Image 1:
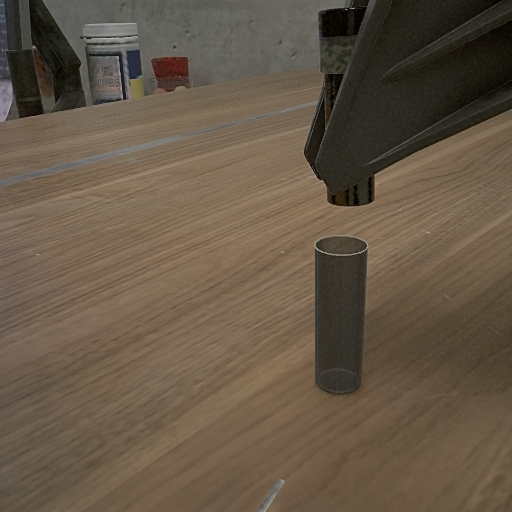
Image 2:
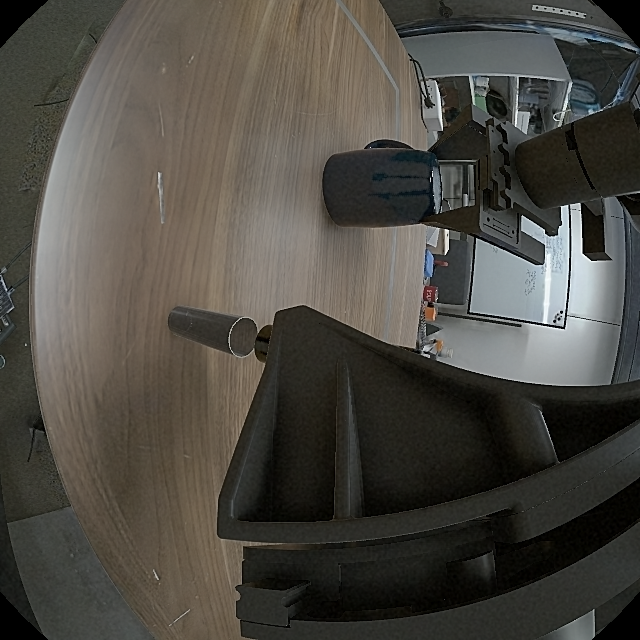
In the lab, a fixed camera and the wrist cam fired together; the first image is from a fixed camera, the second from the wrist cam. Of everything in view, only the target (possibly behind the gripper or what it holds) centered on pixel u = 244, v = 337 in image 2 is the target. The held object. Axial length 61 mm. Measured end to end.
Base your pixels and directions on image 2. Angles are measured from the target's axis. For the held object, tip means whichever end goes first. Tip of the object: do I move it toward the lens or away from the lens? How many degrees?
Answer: Away from the lens, 3°
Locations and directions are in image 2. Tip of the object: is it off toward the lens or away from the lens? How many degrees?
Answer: Toward the lens, 3°
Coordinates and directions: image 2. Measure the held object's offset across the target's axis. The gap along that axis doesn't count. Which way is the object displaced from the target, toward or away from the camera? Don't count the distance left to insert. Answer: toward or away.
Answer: toward
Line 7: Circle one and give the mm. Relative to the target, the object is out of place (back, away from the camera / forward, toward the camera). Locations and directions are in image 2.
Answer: Forward, toward the camera, 4 mm
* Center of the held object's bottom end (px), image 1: [350, 200]
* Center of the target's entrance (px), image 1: [341, 244]
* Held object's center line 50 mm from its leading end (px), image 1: [349, 44]
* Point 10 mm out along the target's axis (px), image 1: [341, 217]
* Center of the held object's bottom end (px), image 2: [266, 343]
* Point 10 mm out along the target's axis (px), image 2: [260, 341]
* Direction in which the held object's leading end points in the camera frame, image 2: [-0.87, -0.15, 0.46]
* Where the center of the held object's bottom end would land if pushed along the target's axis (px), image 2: [238, 336]
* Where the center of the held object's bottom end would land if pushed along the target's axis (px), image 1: [349, 248]
